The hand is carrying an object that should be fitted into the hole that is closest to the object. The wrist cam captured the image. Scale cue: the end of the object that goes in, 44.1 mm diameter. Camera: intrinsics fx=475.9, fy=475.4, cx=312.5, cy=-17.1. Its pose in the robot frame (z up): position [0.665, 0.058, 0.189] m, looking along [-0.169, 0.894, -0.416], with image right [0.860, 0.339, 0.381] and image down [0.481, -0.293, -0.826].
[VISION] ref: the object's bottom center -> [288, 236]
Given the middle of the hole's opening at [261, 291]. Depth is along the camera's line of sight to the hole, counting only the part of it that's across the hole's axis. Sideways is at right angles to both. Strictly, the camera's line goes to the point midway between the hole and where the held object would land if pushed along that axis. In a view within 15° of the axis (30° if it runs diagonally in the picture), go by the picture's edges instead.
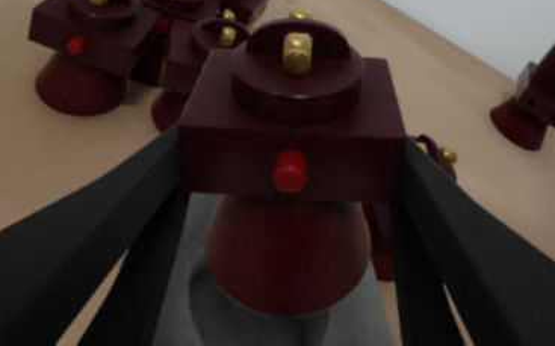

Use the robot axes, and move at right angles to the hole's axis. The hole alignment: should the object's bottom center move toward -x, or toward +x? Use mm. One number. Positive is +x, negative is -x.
+2
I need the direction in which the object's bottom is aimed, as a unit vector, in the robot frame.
[0.34, 0.01, -0.94]
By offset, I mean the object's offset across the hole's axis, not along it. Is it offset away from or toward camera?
Toward
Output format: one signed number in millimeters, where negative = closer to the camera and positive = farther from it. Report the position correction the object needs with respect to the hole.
6
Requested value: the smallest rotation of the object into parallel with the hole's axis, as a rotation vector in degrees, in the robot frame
[-1, 20, 0]
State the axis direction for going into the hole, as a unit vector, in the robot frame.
[0.00, 0.00, -1.00]
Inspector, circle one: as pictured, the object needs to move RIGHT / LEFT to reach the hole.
Right
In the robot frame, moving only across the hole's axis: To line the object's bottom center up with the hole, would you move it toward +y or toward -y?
+y
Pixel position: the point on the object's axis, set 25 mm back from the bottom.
[292, 161]
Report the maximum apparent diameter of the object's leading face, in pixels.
167
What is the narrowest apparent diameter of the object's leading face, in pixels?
142
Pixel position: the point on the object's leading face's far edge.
[320, 182]
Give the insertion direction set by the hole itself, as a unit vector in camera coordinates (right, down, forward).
[-0.38, 0.83, 0.42]
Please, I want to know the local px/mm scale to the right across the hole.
3.4
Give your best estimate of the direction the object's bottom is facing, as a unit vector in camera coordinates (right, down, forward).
[-0.06, 0.94, 0.35]
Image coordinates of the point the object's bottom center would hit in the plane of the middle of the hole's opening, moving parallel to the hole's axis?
[247, 304]
